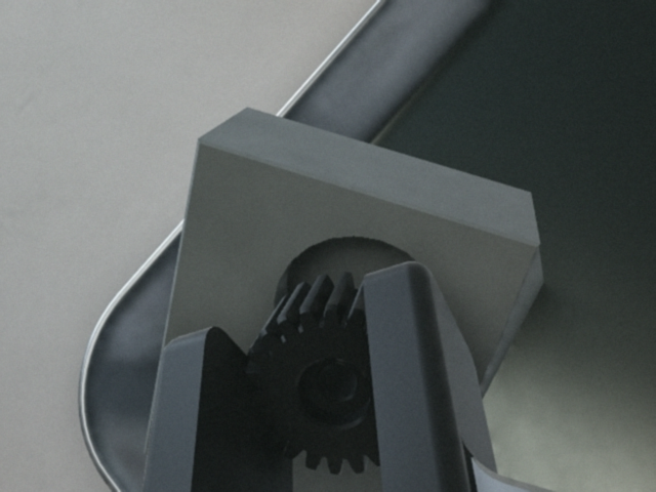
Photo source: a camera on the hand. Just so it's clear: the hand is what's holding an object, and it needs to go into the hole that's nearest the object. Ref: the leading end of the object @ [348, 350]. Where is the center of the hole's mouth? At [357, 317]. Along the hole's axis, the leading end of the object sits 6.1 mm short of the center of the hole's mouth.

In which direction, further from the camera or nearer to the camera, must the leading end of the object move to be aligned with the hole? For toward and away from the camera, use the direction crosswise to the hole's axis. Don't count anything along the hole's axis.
nearer

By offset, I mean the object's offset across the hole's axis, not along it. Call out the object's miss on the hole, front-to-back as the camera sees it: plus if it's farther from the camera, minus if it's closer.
+1.6 mm

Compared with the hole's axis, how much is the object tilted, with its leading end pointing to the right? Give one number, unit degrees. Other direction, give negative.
0

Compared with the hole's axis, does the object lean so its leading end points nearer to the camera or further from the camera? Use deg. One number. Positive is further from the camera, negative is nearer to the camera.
5
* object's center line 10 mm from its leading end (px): [335, 387]
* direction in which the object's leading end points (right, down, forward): [0.18, -0.29, 0.94]
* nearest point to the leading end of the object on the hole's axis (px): [349, 339]
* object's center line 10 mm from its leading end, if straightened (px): [333, 393]
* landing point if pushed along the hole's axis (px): [356, 327]
